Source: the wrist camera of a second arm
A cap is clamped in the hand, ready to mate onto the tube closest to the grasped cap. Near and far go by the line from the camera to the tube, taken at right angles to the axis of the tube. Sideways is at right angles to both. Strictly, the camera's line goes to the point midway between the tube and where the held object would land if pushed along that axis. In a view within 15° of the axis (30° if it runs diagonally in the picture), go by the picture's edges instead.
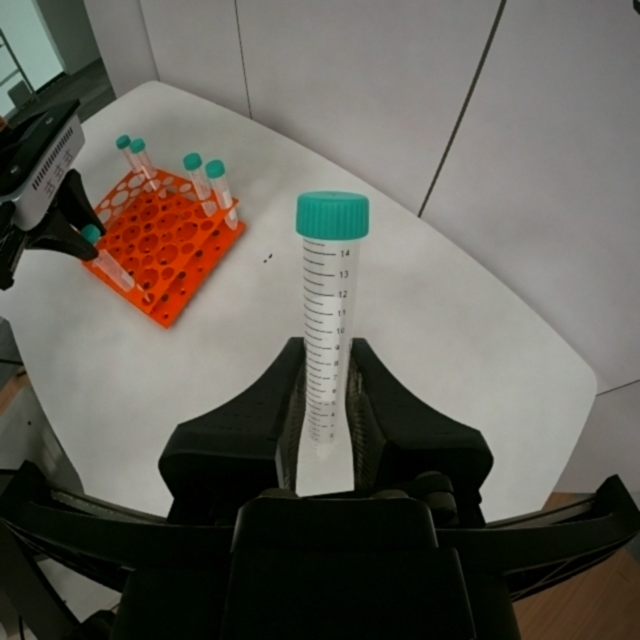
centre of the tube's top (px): [99, 256]
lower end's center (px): [92, 238]
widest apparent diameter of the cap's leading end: 22 px
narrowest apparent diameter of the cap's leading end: 12 px
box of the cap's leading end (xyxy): [83, 229, 100, 247]
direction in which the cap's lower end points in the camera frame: [0.02, 0.37, 0.93]
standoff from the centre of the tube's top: 21.4 mm
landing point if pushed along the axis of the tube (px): [103, 250]
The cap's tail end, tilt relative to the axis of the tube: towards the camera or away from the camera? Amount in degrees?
away, 1°
